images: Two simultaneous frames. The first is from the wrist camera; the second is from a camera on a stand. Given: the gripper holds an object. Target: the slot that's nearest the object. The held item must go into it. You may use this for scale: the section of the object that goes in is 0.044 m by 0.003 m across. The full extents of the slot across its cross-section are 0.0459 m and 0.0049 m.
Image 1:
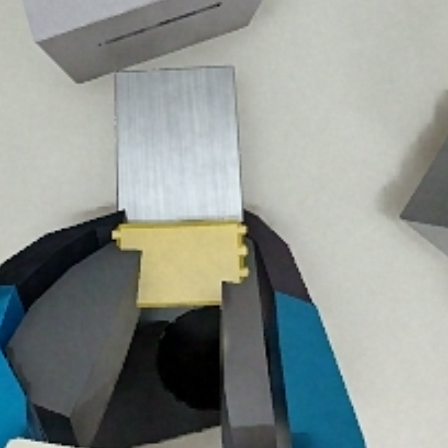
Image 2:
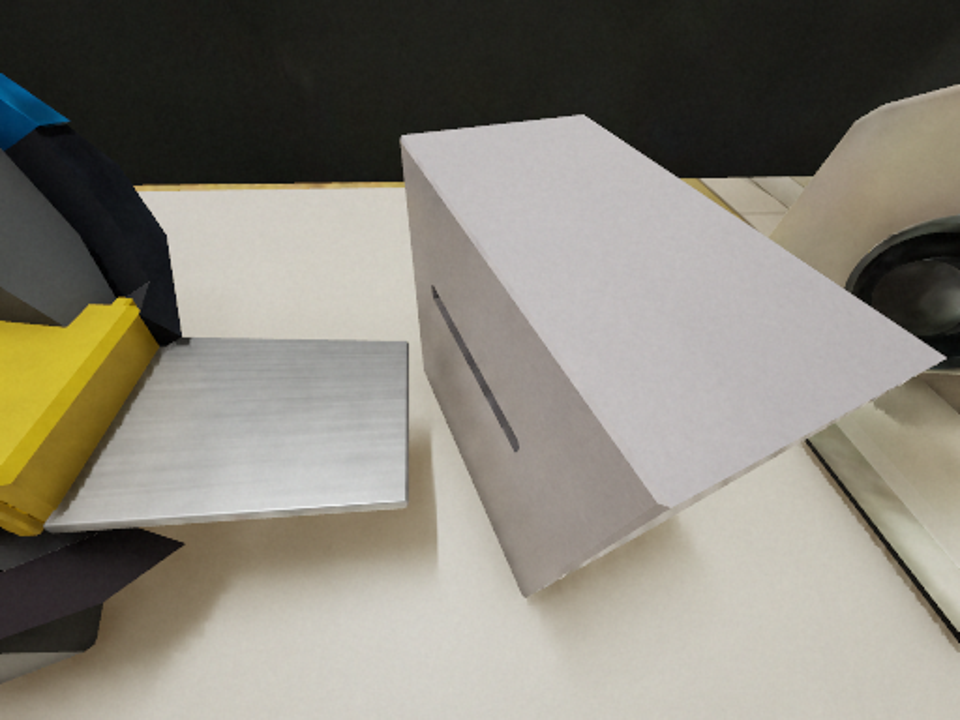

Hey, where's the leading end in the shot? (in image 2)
(408, 410)
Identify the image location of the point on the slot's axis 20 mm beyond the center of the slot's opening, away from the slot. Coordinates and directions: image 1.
(179, 77)
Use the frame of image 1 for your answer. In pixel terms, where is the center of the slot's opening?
(160, 24)
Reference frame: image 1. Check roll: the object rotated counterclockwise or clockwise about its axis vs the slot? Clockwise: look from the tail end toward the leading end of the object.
Counterclockwise
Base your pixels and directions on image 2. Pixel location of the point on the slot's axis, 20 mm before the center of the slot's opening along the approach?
(375, 386)
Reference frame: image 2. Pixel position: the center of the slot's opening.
(468, 357)
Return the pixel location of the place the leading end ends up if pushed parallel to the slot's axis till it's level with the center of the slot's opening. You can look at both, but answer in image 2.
(467, 390)
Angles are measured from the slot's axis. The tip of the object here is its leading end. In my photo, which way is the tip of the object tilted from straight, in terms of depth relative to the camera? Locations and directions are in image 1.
Away from the camera
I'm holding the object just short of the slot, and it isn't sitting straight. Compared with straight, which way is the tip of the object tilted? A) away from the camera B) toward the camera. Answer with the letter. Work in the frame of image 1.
A
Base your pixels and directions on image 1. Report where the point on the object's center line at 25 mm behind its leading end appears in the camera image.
(176, 135)
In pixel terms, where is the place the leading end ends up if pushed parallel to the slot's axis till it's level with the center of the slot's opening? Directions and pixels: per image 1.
(161, 32)
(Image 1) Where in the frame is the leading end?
(174, 68)
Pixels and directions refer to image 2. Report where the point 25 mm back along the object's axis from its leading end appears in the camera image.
(290, 412)
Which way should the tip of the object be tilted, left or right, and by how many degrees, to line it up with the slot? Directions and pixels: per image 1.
Left, 17.0 degrees
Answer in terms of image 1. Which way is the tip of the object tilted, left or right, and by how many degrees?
Right, 17.0 degrees
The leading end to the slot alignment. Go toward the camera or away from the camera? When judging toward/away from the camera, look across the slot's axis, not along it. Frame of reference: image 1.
Toward
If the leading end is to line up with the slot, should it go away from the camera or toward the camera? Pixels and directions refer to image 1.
Toward
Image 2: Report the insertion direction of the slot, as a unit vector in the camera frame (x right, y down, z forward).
[0.91, -0.29, 0.30]
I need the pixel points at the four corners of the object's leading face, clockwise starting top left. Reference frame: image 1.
(116, 70), (232, 64), (231, 66), (118, 72)
